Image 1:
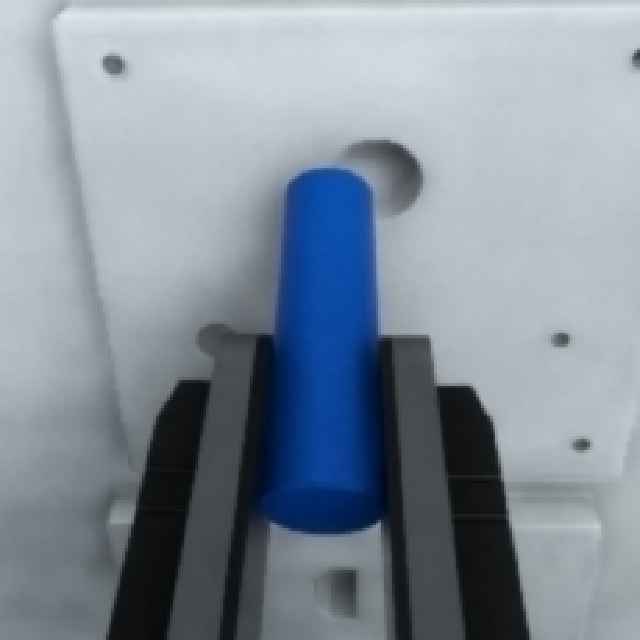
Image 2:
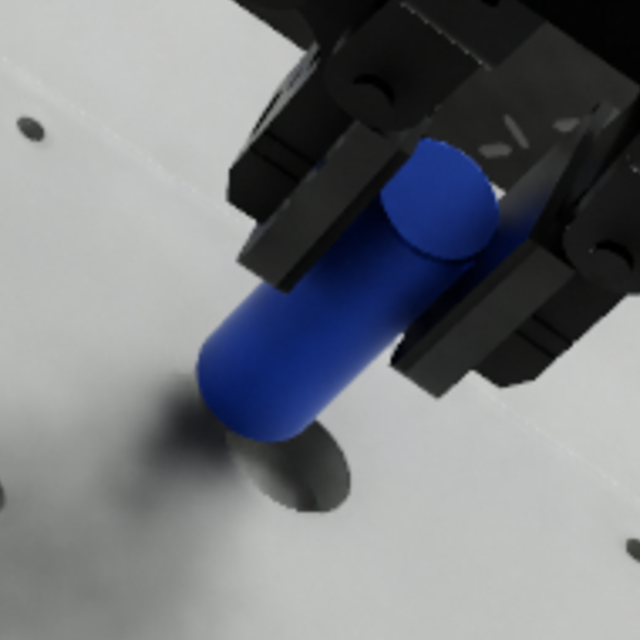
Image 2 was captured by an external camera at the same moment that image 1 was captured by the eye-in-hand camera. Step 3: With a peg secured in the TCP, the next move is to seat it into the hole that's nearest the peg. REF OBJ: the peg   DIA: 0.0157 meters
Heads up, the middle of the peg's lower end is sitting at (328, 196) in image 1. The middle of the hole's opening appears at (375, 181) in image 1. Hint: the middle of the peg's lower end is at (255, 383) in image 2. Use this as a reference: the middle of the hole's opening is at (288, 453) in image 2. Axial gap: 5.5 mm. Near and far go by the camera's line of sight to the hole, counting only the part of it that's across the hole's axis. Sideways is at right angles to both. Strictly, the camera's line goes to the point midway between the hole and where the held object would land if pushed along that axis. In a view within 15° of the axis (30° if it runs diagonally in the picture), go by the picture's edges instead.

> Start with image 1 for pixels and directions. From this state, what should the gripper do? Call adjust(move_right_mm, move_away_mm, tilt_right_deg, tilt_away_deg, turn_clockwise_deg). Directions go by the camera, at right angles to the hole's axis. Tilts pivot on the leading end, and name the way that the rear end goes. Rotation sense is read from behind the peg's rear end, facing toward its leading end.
adjust(8.4, 0.6, 0, -16, 0)
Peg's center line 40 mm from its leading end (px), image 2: (403, 235)
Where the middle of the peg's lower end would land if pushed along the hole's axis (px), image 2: (231, 411)
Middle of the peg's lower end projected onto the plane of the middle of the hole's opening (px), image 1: (329, 179)
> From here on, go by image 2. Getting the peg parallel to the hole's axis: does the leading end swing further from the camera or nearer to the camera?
Nearer
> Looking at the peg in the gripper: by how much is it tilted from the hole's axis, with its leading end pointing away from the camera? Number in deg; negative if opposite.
16
